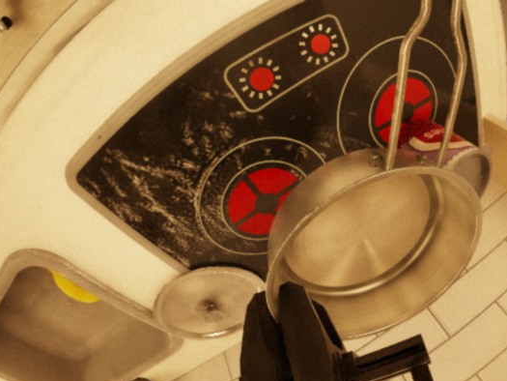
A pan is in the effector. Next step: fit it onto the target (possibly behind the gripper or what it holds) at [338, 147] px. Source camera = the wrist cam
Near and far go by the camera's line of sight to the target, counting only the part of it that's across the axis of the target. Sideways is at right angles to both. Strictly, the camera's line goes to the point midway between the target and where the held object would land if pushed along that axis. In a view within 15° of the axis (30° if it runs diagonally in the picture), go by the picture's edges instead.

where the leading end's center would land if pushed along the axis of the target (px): [307, 168]
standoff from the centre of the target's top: 65 mm
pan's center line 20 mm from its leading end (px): [378, 260]
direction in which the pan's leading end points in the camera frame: [-0.23, -0.62, 0.75]
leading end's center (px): [361, 231]
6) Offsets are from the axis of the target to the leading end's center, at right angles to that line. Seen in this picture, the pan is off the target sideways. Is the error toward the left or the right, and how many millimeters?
Toward the left, 23 mm
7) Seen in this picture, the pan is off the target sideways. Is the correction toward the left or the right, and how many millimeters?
Toward the right, 23 mm
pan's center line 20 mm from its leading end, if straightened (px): [384, 260]
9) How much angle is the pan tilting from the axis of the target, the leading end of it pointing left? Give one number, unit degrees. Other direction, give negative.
-5
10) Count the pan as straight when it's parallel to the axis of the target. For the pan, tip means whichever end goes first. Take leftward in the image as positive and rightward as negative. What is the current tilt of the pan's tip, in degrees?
-5°
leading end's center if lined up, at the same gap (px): [400, 203]
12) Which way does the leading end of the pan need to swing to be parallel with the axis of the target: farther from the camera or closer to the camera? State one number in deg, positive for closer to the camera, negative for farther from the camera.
7
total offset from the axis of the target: 24 mm
